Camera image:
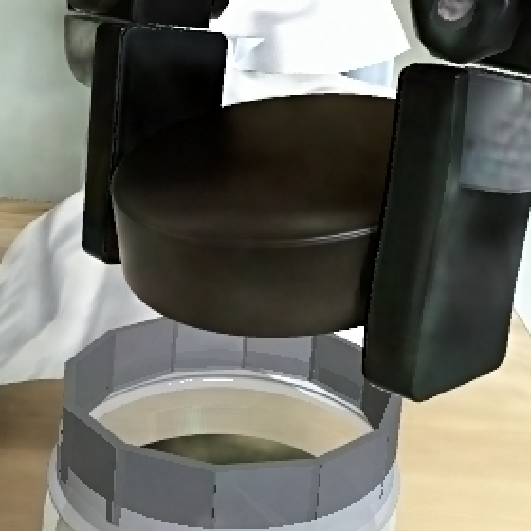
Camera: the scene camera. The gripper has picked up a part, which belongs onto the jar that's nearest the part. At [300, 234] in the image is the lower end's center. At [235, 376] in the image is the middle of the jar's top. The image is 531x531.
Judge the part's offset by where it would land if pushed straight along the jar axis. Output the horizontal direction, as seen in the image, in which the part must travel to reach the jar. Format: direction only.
left

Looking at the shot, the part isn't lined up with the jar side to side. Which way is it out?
Right

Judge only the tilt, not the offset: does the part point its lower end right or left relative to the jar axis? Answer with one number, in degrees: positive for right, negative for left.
10

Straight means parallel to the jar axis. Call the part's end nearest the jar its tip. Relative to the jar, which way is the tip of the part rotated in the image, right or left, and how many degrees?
Right, 10 degrees

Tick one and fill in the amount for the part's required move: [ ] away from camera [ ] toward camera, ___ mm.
Toward camera, 9 mm

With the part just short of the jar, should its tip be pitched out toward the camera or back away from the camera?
Out toward the camera

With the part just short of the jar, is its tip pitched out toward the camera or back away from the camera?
Back away from the camera

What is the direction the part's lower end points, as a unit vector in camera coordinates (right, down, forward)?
[0.07, 0.94, 0.34]

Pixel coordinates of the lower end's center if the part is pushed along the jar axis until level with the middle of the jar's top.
[289, 351]
